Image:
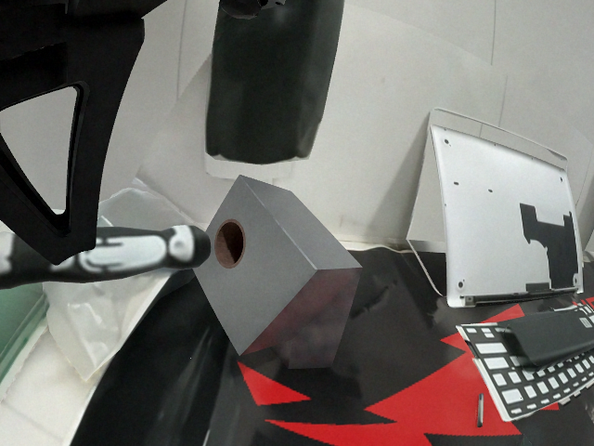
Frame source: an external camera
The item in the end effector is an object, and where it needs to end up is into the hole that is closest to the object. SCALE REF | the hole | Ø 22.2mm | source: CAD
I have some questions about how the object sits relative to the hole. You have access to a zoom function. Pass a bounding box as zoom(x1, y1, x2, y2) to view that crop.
zoom(40, 150, 300, 410)
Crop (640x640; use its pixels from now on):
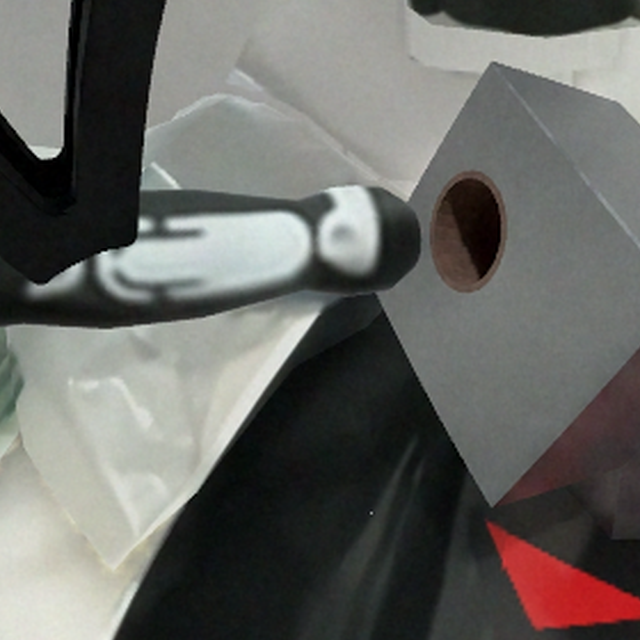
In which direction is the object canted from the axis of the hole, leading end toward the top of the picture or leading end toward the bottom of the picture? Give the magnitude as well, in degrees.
up, 8 degrees
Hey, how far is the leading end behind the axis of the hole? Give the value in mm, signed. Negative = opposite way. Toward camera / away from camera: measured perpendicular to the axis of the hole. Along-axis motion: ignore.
1.0
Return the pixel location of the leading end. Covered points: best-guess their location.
(402, 236)
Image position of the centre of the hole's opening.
(465, 231)
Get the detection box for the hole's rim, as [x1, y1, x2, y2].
[434, 177, 501, 285]
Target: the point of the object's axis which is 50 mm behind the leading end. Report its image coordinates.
(146, 256)
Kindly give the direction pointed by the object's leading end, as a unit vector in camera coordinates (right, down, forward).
[0.63, -0.02, 0.77]
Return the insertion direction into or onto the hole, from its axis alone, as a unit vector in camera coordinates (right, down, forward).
[0.60, 0.12, 0.79]
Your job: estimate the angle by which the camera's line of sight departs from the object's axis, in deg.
59 degrees
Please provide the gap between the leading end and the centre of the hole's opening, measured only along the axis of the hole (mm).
15.1 mm
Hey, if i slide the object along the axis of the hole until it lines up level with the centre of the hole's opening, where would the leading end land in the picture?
(462, 240)
